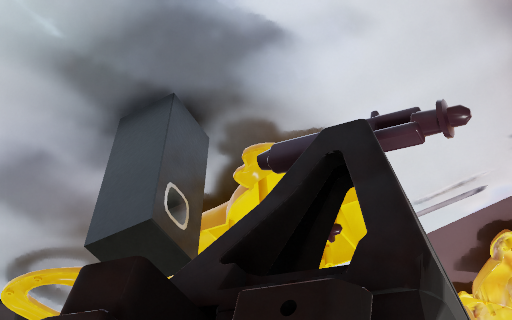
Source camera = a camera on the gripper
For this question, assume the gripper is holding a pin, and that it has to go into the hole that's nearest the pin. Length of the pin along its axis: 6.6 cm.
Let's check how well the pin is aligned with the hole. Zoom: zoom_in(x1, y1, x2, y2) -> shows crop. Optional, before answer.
zoom_in(100, 50, 360, 310)
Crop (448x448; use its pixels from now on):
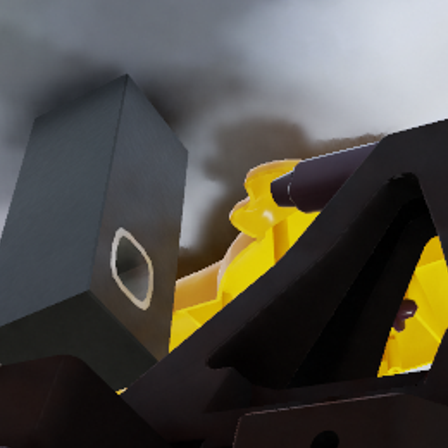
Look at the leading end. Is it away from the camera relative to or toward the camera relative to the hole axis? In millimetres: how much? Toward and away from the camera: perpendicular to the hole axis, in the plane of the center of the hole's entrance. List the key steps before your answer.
Leading end at [277, 193], hole at [132, 268]
Gap along the axis ≈ 35.5 mm
Pushed straight in, it lands at [120, 260]
Its miss has a component of 8.3 px toward the camera
Scale that way ≈ 2.34 px/mm
Offset = 8.3 / 2.34 = 3.5 mm
=> Toward, 3.5 mm
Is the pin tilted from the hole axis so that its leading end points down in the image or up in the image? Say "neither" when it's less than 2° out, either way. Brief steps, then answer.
Leading end at [277, 193]
10 mm back along its center line: [324, 182]
If it were straight, that would be at [325, 173]
The difference has a component of 7.9 px down in the image
At about 5.48 px/mm, that's 7.9 / 5.48 = 1.4 mm
Its back end leans asin(1.4 / 10) = 8° that way, so its leading end points up in the image
=> Up
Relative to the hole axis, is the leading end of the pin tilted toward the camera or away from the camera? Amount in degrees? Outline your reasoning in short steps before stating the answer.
If it were straight, the pin would be seen about 72° from end-on
It's seen about 61° from end-on
Its back end leans 72 - 61 = 11° toward the camera, so its leading end points away from the camera
=> Away, 11°
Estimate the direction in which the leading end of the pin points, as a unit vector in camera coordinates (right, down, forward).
[-0.85, 0.20, 0.49]
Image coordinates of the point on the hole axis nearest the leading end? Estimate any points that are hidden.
[288, 203]
